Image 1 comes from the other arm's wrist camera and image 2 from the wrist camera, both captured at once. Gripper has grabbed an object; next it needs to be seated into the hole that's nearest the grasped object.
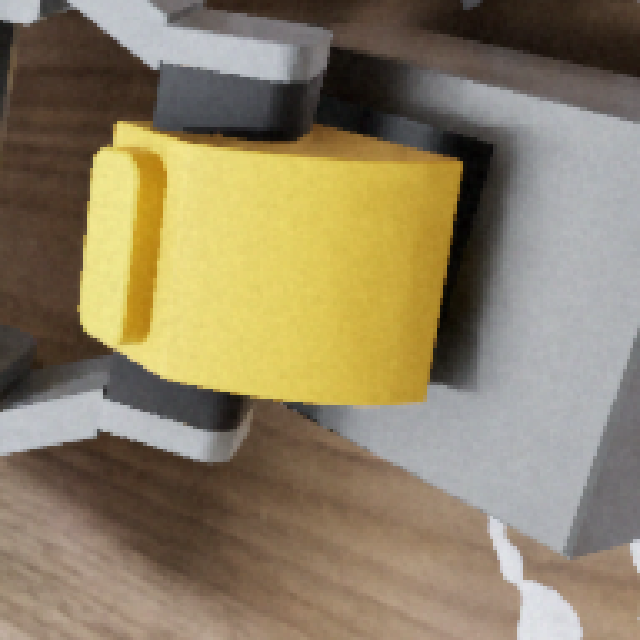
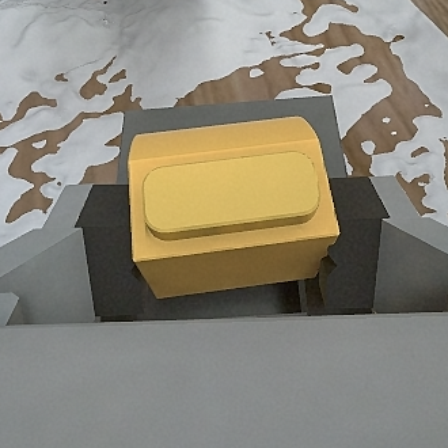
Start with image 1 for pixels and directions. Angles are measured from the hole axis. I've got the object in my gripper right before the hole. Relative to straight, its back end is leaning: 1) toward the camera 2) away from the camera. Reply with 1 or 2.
2
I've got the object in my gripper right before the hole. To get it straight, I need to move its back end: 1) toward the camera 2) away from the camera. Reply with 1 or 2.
1
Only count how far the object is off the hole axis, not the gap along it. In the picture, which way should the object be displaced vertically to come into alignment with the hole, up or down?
Up
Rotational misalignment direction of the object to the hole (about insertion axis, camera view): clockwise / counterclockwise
counterclockwise
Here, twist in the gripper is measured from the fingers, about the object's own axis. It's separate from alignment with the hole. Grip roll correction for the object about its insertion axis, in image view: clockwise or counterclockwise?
clockwise
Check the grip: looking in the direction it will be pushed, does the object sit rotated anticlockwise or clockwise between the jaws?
It sits rotated anticlockwise between the jaws.
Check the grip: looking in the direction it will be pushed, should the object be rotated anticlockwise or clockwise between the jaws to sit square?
It should be rotated clockwise between the jaws.
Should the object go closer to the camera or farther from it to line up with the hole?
Farther
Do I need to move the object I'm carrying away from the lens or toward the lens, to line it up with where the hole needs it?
I need to move it away from the lens.
